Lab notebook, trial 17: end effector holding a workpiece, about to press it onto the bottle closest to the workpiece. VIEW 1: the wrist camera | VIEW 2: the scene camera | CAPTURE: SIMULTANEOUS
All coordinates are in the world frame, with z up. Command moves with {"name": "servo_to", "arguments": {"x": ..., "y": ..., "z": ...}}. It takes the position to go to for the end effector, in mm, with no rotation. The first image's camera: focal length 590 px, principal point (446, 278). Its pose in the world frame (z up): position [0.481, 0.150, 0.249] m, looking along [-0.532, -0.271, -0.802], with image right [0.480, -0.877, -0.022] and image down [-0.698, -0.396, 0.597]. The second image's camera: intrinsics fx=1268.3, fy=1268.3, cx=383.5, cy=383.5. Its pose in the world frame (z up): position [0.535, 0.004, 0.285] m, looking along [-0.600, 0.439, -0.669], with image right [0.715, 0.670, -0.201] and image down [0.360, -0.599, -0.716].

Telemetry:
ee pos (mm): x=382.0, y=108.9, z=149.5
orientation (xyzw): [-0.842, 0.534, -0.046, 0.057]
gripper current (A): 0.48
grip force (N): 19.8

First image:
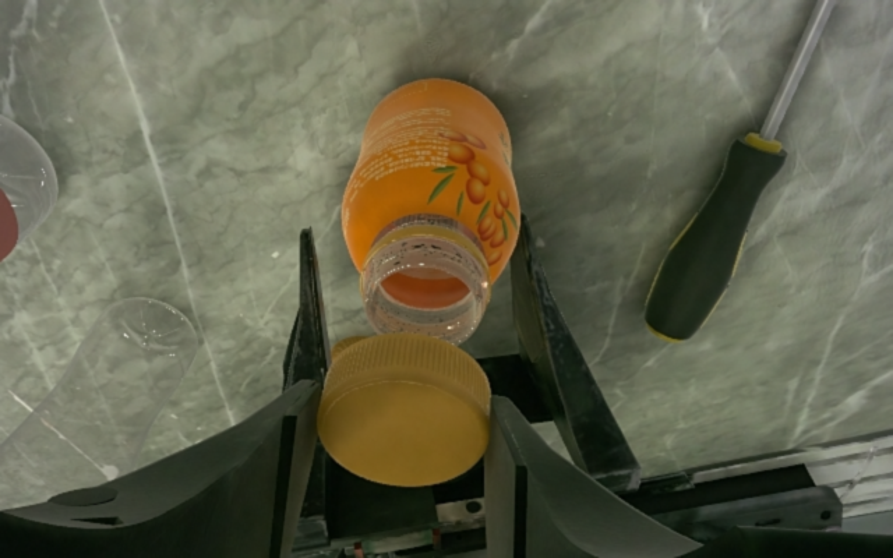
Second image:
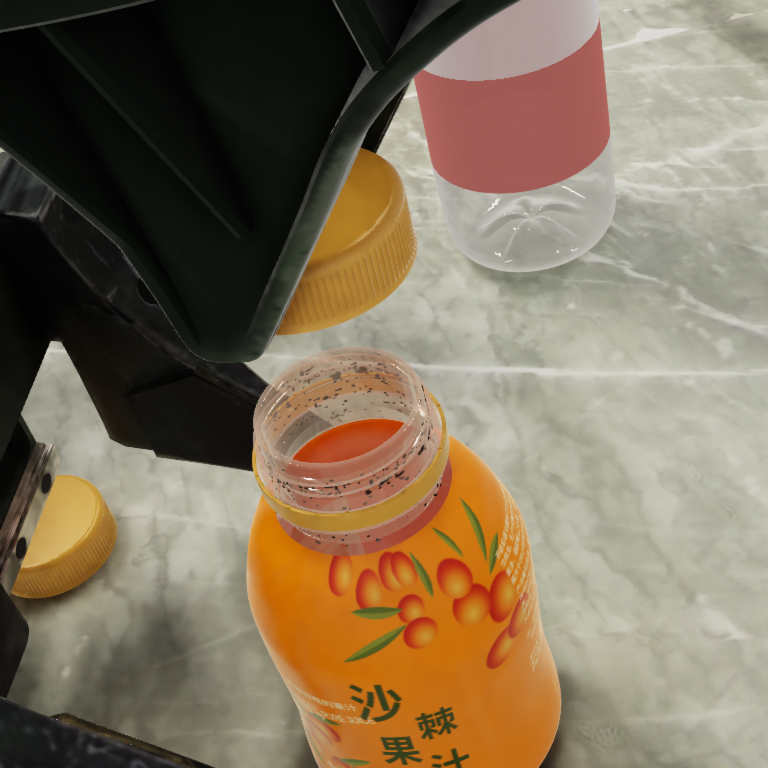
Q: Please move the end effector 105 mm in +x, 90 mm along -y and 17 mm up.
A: {"name": "servo_to", "arguments": {"x": 487.0, "y": 18.9, "z": 166.5}}
